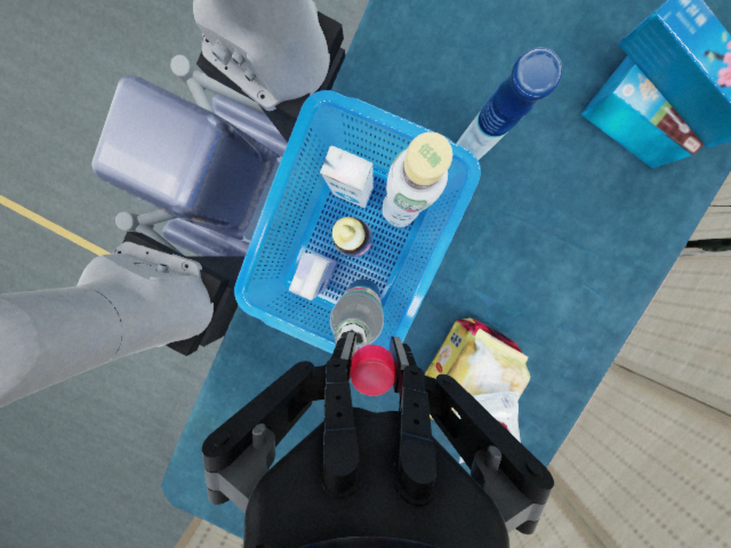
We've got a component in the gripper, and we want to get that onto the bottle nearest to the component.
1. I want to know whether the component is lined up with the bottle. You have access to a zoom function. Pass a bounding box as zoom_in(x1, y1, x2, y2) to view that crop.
zoom_in(300, 300, 420, 420)
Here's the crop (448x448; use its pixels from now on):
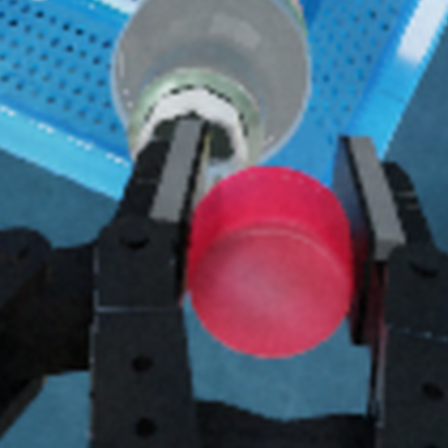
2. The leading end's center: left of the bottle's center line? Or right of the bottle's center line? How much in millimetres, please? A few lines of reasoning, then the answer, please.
Leading end at [269, 235], bottle at [189, 158]
Gap along the axis ≈ 25.0 mm
Pushed straight on, it lands at [270, 180]
Its miss has a component of 83.6 px right
Scale that way ≈ 4.43 px/mm
Offset = 83.6 / 4.43 = 18.9 mm
So: 18.9 mm right
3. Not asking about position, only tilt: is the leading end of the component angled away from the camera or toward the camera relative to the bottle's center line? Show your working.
If it were straight, the component would be seen about 27° from end-on
It's seen about 36° from end-on
Its back end leans 36 - 27 = 9° away from the camera, so its leading end points toward the camera
So: toward
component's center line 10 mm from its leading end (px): [270, 270]
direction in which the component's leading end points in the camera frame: [0.03, -0.24, 0.97]
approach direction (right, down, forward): [0.04, -0.08, 1.00]
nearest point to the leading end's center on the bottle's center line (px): [175, 210]
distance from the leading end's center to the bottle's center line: 19.0 mm
